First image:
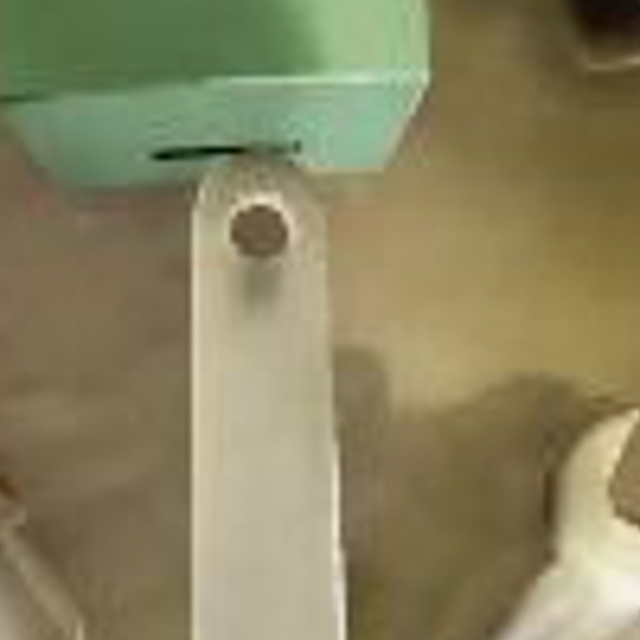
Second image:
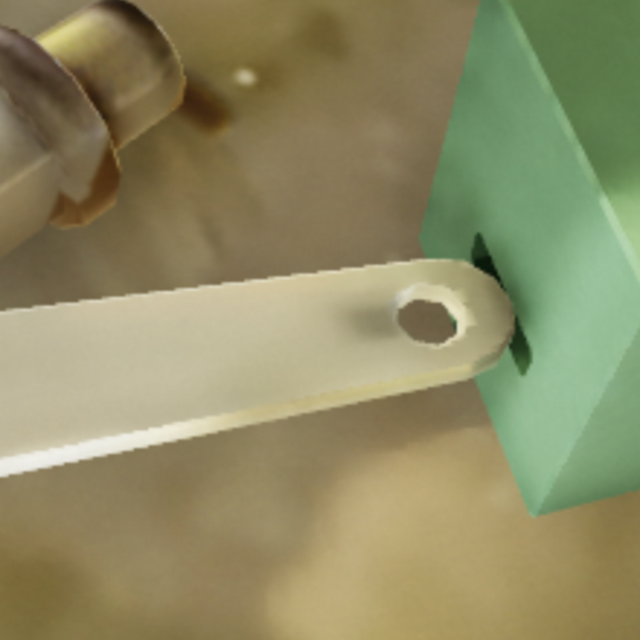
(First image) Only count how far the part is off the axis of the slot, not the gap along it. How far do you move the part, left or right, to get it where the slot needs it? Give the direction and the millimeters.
3.5 mm left

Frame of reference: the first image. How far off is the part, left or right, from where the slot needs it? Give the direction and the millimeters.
3.5 mm right

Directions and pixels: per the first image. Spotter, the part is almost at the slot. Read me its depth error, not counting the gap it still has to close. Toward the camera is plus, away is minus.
+4.4 mm

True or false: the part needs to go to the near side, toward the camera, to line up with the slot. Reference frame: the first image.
False

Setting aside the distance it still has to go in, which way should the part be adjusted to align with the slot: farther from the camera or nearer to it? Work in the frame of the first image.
Farther

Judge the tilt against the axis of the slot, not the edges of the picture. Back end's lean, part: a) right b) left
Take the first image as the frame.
b

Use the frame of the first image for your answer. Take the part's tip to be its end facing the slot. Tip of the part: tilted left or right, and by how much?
Right by 2°
